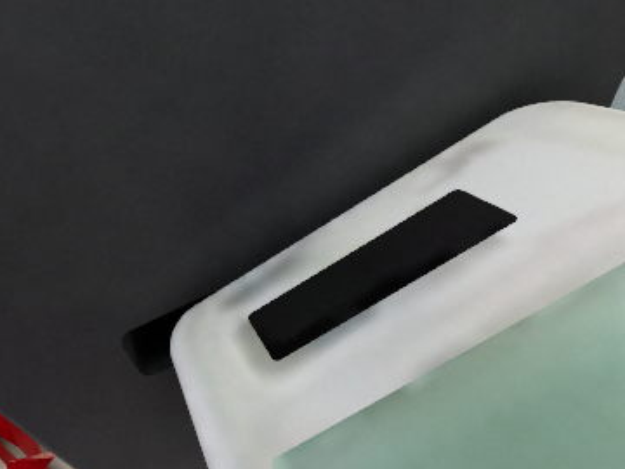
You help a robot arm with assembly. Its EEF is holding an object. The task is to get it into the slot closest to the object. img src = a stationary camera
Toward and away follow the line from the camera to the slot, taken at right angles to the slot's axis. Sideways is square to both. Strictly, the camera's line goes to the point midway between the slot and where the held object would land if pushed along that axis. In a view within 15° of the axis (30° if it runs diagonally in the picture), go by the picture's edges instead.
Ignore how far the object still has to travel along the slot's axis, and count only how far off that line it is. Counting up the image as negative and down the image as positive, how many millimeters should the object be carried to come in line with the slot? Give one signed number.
+10.4 mm
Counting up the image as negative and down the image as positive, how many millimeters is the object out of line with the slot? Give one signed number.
-10.4 mm
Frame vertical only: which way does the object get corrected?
Toward the bottom
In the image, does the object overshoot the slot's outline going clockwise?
No.
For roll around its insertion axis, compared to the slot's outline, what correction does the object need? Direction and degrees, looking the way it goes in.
Clockwise 11°
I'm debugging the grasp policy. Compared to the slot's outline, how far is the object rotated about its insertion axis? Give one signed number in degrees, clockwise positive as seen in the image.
-11°
